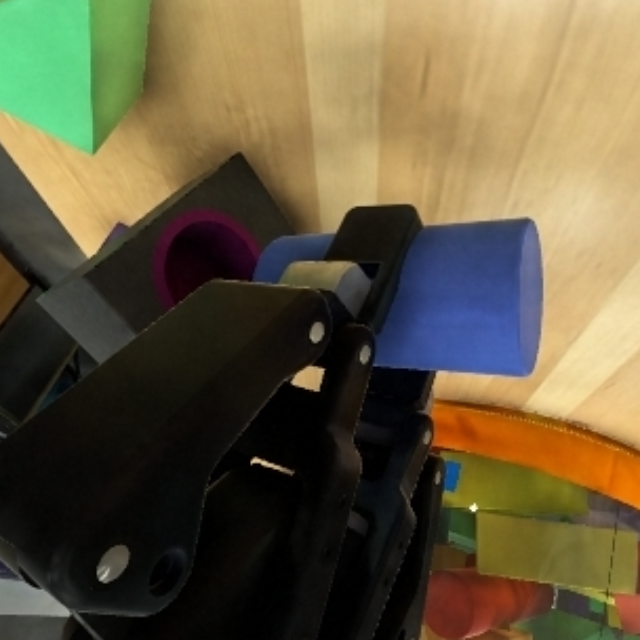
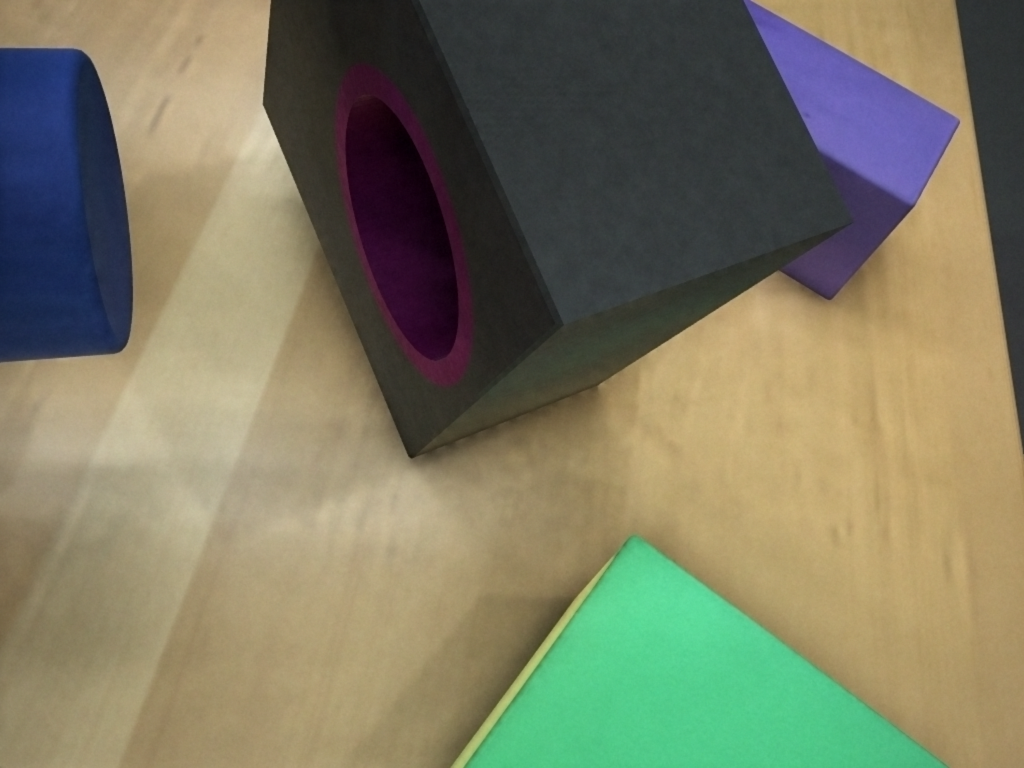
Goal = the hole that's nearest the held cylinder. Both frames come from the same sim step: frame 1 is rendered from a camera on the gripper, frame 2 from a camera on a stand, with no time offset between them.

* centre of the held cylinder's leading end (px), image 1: (287, 297)
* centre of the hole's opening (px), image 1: (216, 275)
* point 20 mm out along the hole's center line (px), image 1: (247, 265)
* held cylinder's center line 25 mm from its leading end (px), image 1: (355, 298)
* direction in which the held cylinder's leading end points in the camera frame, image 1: [-0.85, -0.02, 0.52]
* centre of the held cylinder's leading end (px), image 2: (109, 206)
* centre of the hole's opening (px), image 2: (397, 233)
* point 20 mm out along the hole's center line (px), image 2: (277, 267)
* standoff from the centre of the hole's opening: 0.0398 m
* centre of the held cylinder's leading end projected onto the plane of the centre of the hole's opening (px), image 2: (381, 142)
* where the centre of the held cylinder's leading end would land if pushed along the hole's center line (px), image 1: (218, 313)
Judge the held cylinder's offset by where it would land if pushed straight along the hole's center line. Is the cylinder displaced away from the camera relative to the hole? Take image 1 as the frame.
No
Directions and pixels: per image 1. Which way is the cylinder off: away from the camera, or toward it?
toward
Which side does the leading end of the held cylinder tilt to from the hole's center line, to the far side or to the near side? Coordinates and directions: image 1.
near side
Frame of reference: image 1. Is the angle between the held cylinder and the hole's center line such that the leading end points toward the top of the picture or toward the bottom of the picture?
up
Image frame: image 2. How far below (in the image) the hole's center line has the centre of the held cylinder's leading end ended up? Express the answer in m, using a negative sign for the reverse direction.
-0.0141
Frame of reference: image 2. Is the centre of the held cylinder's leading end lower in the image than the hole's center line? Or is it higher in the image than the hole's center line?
higher
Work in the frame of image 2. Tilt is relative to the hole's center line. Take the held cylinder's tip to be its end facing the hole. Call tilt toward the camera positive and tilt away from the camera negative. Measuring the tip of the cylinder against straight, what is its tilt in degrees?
+10°
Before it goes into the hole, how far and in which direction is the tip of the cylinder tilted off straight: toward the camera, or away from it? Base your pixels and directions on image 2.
10° toward the camera
